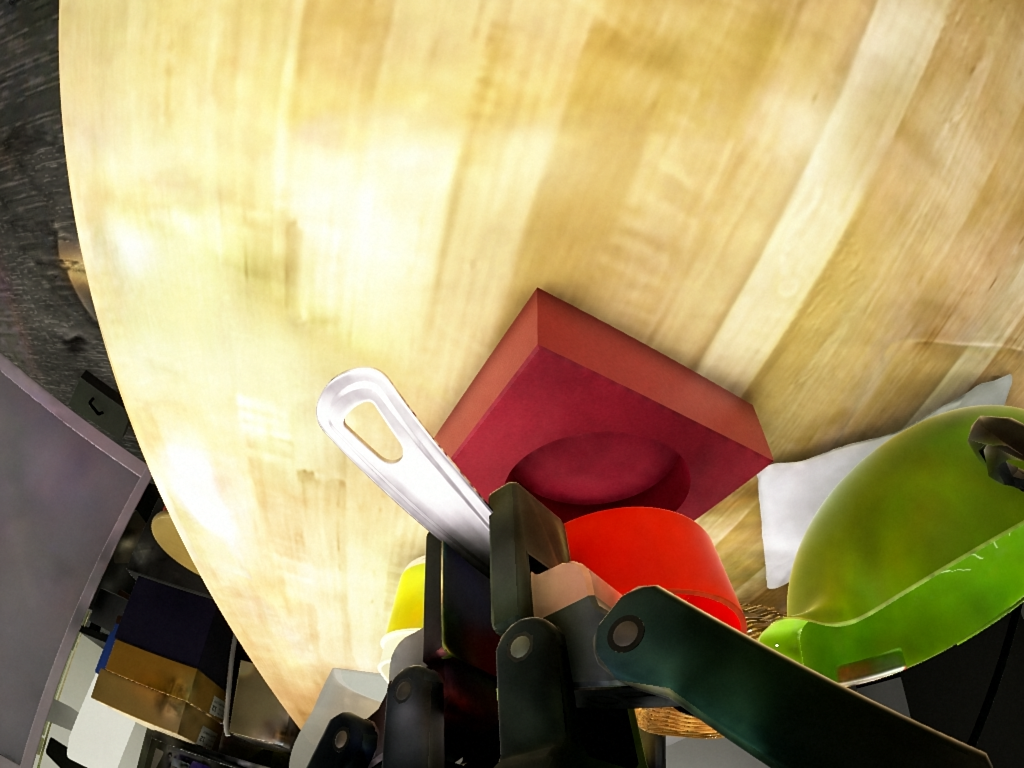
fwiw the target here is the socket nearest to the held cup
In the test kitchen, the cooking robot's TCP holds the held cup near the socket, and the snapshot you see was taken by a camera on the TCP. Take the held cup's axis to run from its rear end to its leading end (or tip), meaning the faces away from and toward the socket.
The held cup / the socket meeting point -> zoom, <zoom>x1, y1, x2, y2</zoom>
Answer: <zoom>430, 330, 820, 720</zoom>
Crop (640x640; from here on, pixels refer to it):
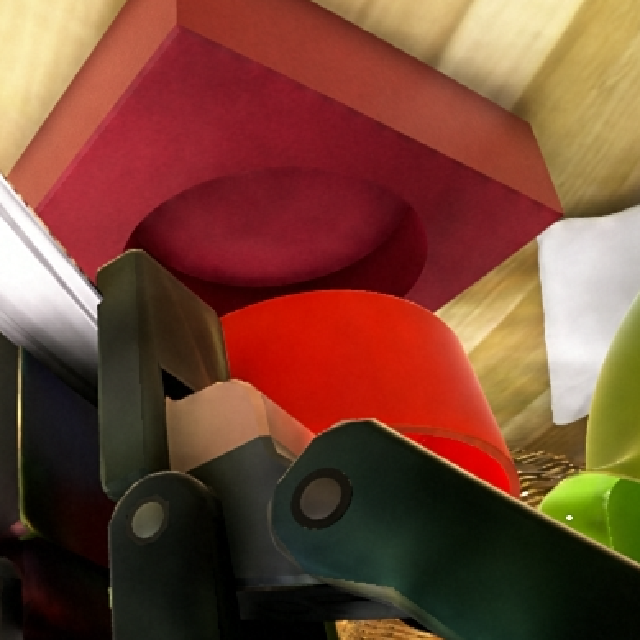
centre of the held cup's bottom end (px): [304, 404]
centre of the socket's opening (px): [275, 270]
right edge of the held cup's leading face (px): [464, 375]
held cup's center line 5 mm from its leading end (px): [307, 422]
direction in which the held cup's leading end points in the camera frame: [0.00, -0.51, 0.86]
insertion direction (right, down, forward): [0.04, -0.67, 0.74]
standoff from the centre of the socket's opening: 3.6 cm
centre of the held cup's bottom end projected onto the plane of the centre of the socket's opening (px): [291, 266]
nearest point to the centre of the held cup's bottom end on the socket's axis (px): [285, 408]
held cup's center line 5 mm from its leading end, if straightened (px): [306, 425]
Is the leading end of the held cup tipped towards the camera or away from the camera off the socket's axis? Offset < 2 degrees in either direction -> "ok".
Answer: away
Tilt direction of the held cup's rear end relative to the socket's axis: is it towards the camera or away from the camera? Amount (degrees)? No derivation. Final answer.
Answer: towards, 11 degrees
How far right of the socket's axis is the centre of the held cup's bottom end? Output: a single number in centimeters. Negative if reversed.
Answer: 0.4
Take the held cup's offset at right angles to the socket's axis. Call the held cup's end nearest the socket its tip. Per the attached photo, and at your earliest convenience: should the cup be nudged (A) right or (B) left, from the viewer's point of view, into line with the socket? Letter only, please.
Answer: B
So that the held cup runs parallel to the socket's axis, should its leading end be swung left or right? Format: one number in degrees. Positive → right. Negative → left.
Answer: 4
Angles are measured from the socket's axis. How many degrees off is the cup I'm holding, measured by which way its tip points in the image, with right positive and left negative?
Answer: -4°
